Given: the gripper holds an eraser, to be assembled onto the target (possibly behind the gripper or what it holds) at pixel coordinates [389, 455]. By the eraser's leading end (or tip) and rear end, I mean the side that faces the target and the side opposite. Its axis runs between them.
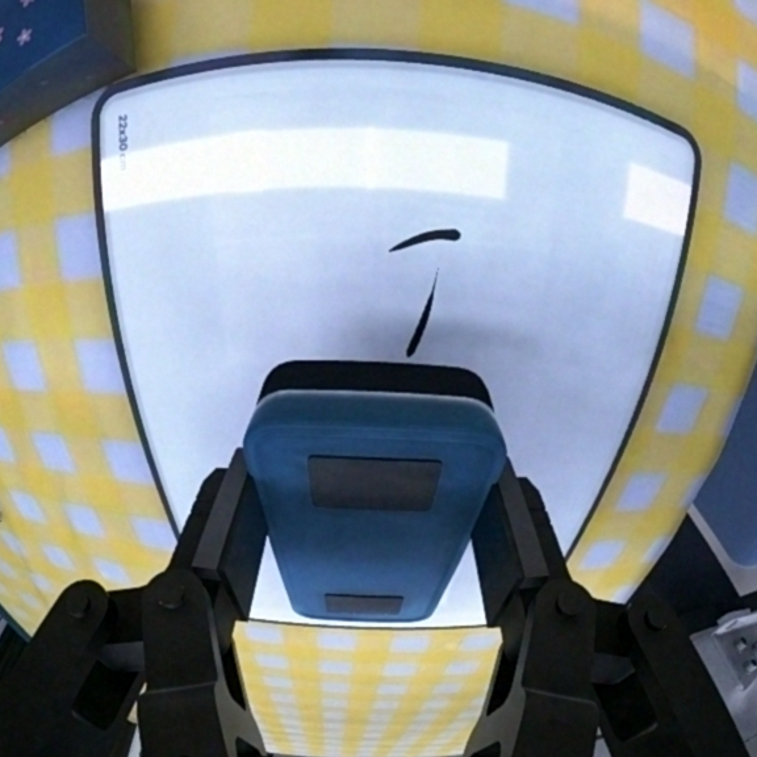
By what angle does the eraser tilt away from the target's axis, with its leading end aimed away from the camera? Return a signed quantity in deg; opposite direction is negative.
-11
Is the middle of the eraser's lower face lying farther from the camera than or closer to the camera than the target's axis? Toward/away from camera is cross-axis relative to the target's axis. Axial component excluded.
closer
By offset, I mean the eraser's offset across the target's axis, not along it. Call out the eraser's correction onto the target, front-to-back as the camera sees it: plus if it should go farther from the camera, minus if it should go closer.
+11.6 mm
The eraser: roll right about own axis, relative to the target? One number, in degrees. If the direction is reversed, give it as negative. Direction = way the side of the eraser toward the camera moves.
0
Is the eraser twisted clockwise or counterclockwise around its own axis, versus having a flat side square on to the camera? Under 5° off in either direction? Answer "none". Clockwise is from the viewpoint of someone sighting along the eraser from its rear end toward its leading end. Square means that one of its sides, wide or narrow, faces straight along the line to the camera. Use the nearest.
none
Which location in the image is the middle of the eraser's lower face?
(368, 502)
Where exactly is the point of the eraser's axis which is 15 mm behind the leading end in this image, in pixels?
(367, 542)
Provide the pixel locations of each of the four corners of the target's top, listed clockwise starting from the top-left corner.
(89, 89), (706, 136), (529, 623), (209, 615)
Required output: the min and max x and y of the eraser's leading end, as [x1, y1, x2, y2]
[260, 355, 494, 576]
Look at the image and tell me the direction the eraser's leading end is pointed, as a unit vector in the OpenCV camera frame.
[0.03, -0.68, 0.73]
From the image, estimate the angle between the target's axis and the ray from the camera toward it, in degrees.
38
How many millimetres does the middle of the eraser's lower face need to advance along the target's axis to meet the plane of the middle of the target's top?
40.5 mm
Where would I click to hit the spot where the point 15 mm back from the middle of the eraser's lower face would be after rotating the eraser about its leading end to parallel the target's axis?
(368, 537)
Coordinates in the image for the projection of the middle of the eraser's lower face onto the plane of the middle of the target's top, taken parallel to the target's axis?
(369, 432)
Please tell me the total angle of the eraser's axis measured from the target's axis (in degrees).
11
